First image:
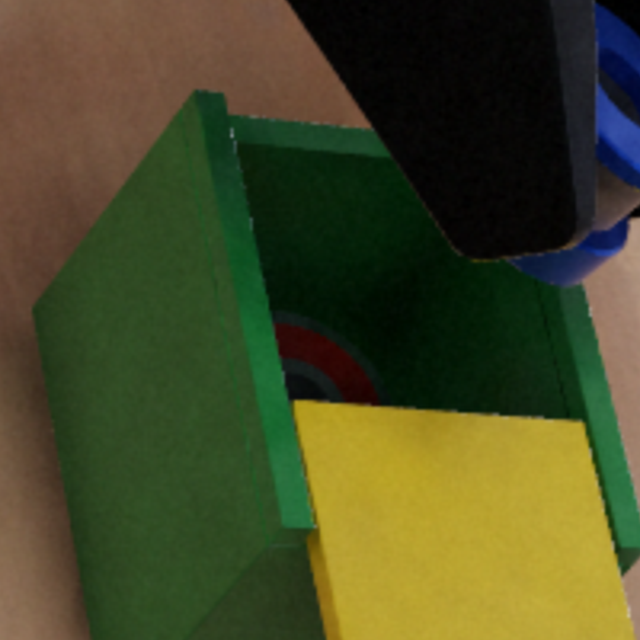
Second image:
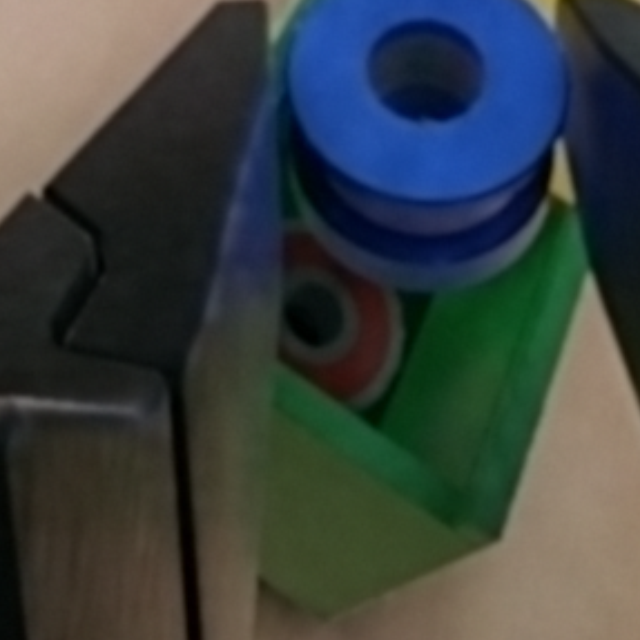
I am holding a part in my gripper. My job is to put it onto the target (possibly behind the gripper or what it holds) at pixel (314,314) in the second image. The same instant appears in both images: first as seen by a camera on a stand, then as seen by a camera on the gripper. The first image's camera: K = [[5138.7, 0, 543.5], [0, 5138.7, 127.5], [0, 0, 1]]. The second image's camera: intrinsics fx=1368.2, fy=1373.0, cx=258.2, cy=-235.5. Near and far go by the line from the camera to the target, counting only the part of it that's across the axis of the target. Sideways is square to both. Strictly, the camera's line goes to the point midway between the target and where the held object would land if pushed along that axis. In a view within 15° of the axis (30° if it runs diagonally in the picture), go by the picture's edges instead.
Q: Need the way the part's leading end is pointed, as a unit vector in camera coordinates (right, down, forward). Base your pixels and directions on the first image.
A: [-0.71, 0.58, 0.39]
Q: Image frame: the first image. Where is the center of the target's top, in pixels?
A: [299, 403]
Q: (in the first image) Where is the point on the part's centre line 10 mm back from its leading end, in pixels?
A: [590, 117]
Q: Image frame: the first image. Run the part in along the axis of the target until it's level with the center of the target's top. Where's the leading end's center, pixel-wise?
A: [334, 389]
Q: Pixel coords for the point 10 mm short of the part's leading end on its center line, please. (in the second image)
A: [423, 99]
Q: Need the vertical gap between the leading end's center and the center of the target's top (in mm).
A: 32 mm
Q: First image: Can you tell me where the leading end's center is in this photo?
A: [503, 188]
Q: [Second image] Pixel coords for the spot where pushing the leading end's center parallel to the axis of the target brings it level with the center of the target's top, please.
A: [274, 306]
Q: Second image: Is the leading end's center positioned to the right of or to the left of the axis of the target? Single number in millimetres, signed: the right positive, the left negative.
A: -4
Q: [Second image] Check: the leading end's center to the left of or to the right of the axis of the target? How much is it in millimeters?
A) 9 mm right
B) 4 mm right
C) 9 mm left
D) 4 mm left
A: D
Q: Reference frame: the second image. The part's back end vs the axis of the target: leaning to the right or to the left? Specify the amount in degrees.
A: left, 23°
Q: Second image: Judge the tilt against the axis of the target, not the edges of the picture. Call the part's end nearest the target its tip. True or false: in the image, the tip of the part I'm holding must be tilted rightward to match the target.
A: False
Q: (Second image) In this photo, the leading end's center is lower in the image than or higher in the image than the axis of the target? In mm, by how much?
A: 0 mm
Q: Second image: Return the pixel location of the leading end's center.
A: [419, 166]
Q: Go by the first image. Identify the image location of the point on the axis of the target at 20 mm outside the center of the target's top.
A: [401, 280]
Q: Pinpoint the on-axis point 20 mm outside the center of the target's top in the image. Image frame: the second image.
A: [402, 235]
